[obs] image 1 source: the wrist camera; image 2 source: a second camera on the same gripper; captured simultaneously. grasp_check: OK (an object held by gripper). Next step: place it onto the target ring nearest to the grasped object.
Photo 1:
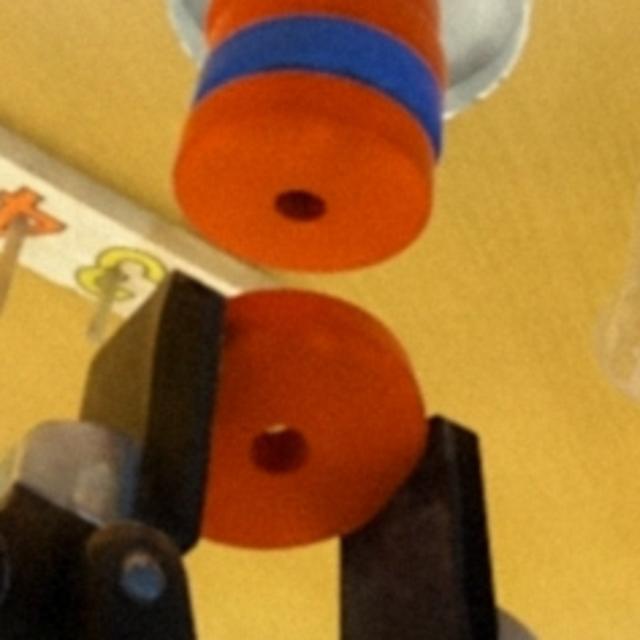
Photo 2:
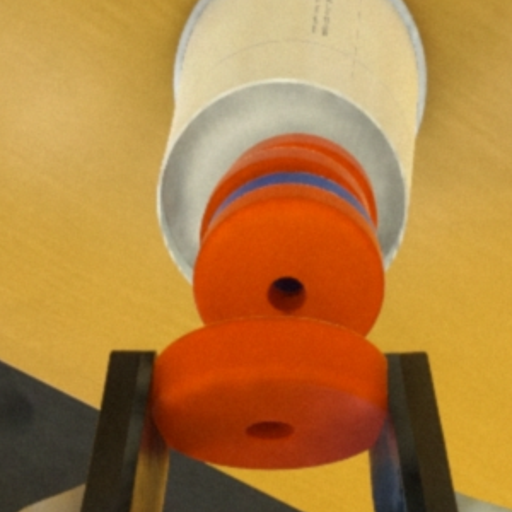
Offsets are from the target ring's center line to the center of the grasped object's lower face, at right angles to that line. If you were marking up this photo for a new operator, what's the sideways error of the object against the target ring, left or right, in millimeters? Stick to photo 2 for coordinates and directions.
Left, 1.3 mm
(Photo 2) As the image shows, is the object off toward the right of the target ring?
No
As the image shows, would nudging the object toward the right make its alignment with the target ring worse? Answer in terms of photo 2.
No
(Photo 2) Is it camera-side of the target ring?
Yes.
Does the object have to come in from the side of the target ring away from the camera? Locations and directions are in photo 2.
No
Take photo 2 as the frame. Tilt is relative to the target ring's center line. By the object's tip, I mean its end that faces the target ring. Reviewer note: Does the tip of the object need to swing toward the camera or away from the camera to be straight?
The tip needs to swing 27° away from the camera.
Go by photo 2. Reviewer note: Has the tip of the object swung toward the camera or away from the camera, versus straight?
The tip has swung 27° toward the camera.
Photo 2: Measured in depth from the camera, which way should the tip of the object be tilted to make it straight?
Away from the camera
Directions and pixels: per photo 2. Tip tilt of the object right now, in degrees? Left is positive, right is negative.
+6°
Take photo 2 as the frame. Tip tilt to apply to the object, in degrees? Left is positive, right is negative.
-6°
